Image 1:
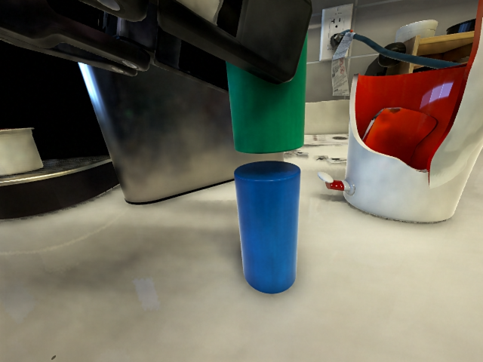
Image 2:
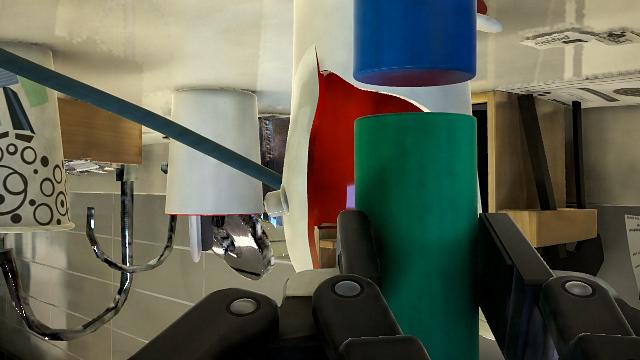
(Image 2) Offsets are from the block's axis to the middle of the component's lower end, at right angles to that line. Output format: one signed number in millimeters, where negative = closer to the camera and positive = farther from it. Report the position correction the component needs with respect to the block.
-1.7
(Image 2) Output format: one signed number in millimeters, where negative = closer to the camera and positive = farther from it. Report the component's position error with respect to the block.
1.7
